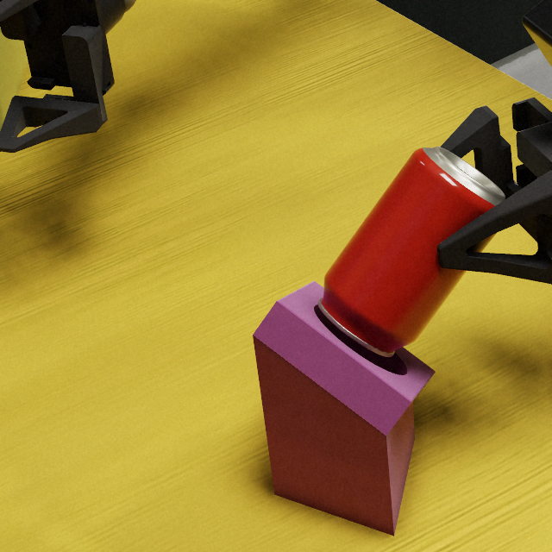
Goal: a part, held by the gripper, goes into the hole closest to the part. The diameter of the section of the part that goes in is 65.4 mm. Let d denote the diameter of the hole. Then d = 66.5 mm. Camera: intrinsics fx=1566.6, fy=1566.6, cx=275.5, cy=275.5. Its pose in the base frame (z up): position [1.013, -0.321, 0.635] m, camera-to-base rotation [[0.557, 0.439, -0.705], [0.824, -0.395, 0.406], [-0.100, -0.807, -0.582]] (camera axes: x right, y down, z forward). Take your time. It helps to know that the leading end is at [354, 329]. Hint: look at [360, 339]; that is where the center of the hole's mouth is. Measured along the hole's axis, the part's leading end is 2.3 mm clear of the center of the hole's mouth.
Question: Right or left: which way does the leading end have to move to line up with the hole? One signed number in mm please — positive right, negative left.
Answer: 6.3
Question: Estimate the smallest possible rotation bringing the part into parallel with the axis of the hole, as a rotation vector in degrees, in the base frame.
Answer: [0, 0, 0]
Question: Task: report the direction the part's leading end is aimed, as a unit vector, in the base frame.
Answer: [-0.12, -0.69, -0.72]
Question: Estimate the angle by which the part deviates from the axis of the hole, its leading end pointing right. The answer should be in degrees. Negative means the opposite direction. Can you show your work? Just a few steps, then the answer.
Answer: Leading end at [354, 329]
50 mm back along its center line: [404, 261]
If it were straight, that would be at [404, 261]
The difference has a component of 0.2 px right
At about 1.74 px/mm, that's 0.2 / 1.74 = 0.1 mm
Its back end leans asin(0.1 / 50) = 0° that way
=> 0
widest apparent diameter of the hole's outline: 114 px
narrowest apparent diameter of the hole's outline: 26 px
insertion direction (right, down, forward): [-0.56, 0.80, 0.23]
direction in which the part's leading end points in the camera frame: [-0.56, 0.80, 0.22]
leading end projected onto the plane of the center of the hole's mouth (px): [352, 332]
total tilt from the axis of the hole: 0°
